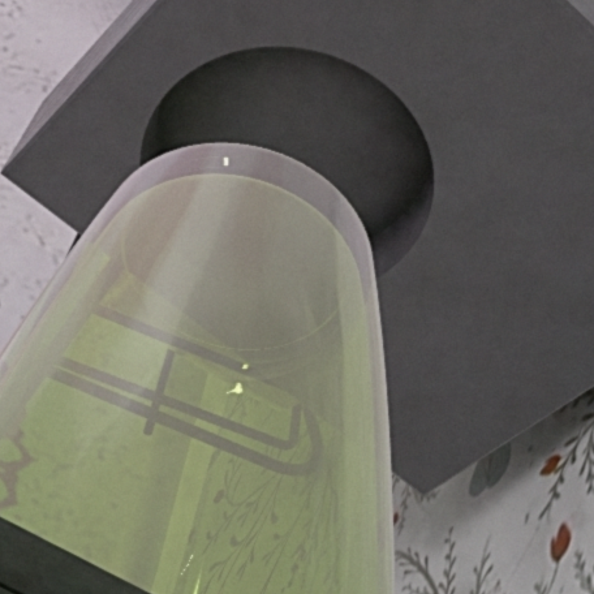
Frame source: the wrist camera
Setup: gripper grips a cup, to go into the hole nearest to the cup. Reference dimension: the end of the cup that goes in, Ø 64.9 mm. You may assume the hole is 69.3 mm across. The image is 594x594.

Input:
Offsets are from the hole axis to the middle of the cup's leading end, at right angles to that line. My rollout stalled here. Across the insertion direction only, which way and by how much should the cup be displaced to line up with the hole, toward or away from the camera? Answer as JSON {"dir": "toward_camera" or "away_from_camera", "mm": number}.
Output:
{"dir": "toward_camera", "mm": 3.7}

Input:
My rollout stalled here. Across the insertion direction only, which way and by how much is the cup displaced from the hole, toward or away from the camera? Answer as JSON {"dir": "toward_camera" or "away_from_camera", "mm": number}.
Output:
{"dir": "away_from_camera", "mm": 3.7}

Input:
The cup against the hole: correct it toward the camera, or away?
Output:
toward the camera

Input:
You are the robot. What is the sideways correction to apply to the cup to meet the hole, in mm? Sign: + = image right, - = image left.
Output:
+6.6 mm

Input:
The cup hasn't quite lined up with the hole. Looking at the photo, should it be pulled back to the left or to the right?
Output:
It should be pulled back to the right.
